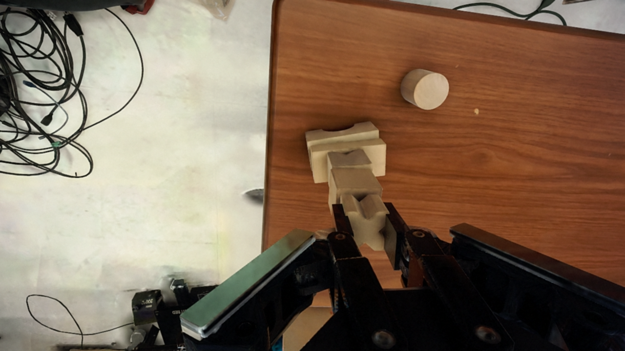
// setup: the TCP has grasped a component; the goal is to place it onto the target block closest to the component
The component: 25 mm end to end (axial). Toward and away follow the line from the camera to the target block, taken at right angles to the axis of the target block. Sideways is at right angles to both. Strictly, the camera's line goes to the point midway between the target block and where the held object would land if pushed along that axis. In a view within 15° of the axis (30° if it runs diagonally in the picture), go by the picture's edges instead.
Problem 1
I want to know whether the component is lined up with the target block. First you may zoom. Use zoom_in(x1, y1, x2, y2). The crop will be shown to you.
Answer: zoom_in(320, 150, 430, 260)
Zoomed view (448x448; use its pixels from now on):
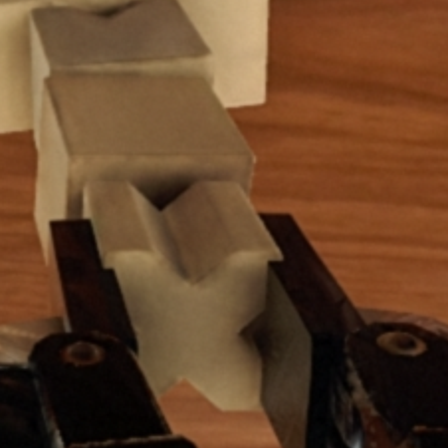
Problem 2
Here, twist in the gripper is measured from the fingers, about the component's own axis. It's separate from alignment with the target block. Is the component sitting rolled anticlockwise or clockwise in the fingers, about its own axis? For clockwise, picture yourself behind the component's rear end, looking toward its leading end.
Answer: clockwise
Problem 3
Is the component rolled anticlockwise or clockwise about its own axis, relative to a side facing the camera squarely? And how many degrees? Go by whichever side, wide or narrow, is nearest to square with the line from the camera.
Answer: clockwise, 22.6 degrees
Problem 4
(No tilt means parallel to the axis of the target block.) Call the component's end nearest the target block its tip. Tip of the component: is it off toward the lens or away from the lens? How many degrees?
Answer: Away from the lens, 8.9°
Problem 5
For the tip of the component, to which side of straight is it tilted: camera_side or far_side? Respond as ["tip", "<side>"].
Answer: ["tip", "far_side"]
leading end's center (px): (157, 252)
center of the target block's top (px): (154, 237)
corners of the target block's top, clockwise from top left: (68, 156), (258, 155), (233, 311), (56, 315)
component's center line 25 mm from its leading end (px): (188, 332)
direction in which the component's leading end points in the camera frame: [-0.01, -0.30, 0.95]
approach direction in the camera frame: [-0.08, -0.43, 0.90]
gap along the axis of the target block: 4.2 mm
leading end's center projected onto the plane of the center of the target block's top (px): (151, 238)
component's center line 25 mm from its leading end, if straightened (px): (198, 354)
